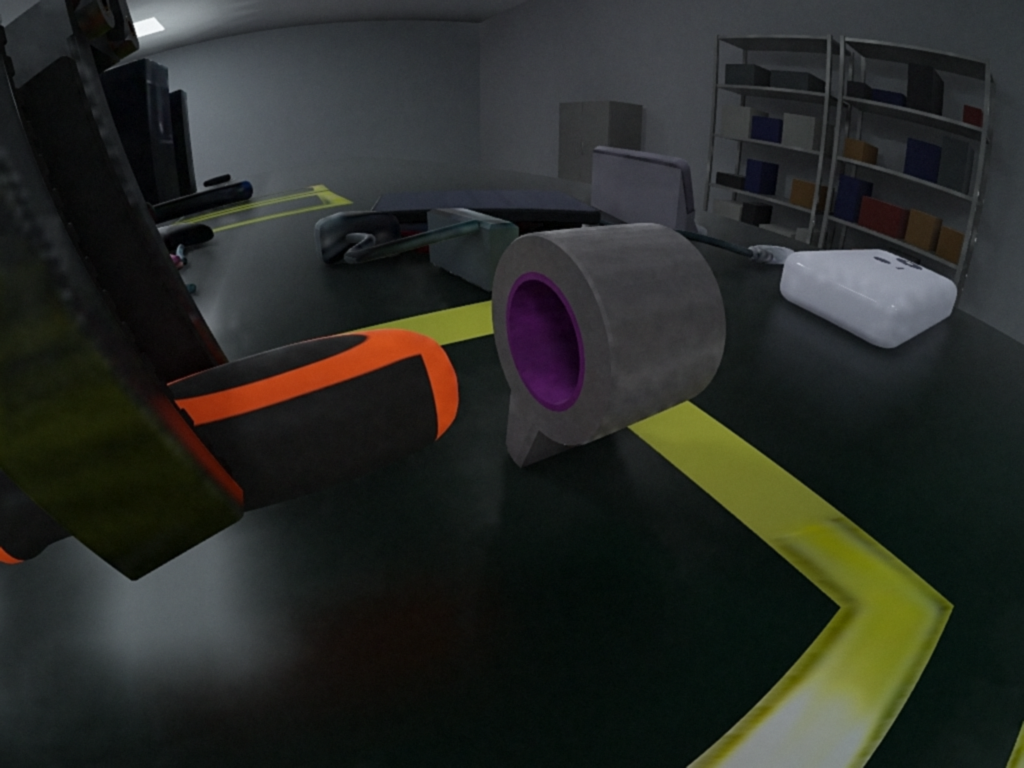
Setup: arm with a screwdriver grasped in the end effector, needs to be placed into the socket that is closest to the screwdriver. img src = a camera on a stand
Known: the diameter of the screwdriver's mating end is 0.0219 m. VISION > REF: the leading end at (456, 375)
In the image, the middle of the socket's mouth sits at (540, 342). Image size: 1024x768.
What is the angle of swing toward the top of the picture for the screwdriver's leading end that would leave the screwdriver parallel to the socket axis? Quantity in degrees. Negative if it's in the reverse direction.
0
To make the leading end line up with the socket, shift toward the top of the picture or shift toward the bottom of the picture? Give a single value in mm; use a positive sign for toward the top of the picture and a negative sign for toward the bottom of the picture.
2
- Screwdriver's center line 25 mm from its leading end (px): (306, 417)
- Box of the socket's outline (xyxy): [509, 279, 579, 404]
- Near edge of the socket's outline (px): (575, 333)
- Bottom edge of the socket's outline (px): (557, 404)
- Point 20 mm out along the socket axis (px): (435, 370)
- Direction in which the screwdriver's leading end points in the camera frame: [0.87, -0.26, 0.42]
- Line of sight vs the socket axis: 60 degrees
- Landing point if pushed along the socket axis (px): (541, 352)
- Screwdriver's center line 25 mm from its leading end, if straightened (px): (306, 417)
